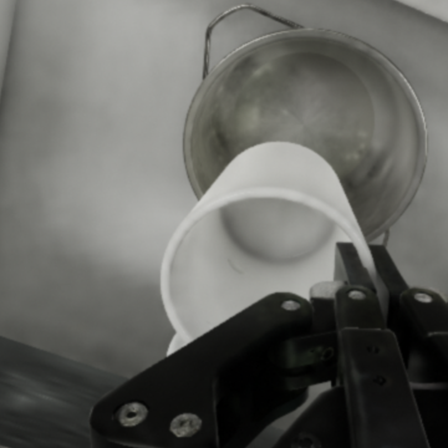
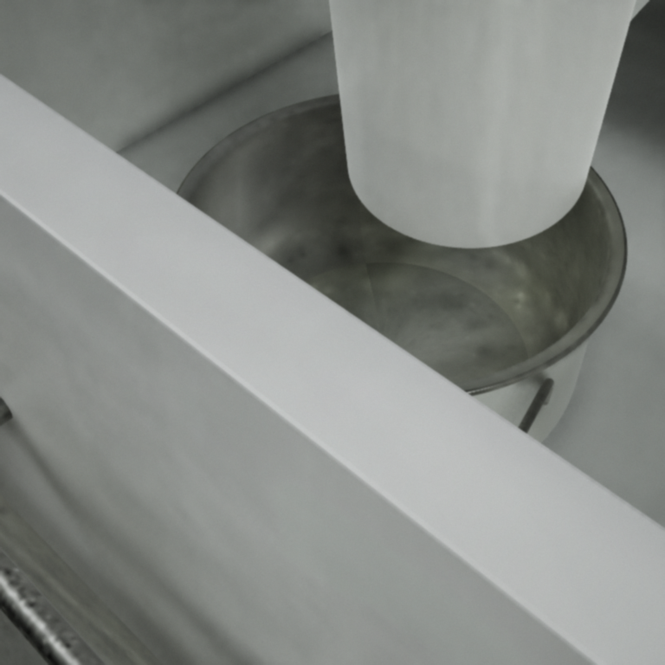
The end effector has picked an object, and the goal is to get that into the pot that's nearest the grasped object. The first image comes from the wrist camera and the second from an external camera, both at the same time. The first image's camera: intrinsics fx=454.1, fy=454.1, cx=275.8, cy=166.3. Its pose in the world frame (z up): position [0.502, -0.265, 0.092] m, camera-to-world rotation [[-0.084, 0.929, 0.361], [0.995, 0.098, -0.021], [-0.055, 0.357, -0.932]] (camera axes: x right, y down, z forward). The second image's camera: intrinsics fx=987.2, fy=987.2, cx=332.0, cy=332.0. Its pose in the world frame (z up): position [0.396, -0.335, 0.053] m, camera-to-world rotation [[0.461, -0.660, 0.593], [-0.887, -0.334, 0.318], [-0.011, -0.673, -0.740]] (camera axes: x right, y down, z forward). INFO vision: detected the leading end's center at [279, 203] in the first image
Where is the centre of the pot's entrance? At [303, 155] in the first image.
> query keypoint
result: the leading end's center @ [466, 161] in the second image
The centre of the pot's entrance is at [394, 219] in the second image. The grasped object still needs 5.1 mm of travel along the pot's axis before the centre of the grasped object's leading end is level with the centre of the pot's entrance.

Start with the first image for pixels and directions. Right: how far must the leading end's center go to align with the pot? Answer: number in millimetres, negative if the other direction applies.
10
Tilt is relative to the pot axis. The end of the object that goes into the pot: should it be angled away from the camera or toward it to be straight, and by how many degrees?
Toward the camera, 5°
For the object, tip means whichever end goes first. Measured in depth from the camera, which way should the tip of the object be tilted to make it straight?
Toward the camera
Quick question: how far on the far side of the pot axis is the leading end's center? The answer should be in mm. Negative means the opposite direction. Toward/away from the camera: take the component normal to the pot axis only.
25
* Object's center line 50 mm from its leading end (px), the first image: [273, 247]
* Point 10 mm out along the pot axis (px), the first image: [303, 162]
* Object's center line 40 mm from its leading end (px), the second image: [475, 37]
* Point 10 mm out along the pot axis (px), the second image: [395, 190]
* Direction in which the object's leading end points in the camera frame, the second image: [0.05, 0.61, 0.79]
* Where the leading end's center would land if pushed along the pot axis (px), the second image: [464, 176]
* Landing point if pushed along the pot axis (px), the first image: [279, 199]
